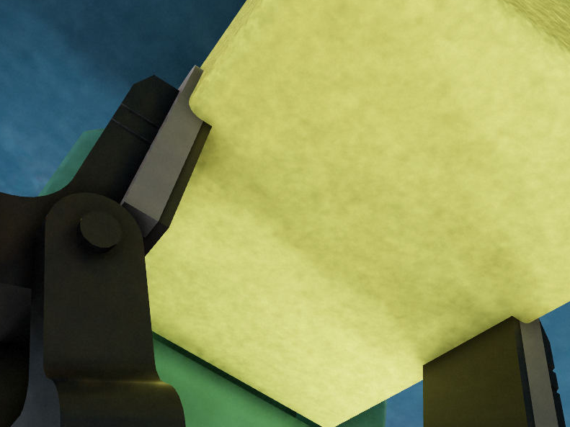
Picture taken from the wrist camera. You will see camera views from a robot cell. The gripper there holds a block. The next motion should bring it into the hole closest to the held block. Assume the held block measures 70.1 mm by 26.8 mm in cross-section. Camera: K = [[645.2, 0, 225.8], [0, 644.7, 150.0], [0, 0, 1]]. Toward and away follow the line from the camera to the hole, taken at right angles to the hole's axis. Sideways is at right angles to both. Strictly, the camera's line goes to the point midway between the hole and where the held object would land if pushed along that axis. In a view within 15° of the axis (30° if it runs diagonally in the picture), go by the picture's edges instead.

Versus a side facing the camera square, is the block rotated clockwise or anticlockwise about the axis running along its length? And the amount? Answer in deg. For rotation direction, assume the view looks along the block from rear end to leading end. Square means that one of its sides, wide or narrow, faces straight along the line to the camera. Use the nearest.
25° anticlockwise

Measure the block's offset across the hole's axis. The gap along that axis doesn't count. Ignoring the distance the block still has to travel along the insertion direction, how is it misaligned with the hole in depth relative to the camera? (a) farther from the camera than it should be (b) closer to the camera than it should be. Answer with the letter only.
b

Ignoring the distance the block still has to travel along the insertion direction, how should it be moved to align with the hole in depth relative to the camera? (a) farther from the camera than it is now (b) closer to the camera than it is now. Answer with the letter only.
a

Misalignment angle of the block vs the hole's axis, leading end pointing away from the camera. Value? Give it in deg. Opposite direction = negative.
-1

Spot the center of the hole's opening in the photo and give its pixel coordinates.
(218, 313)

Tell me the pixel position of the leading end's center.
(215, 314)

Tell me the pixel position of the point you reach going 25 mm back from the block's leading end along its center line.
(272, 263)

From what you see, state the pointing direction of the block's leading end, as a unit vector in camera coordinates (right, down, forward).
[-0.49, 0.59, 0.64]

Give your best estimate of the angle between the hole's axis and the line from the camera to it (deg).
39

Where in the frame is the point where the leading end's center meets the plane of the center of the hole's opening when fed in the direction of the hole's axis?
(211, 317)
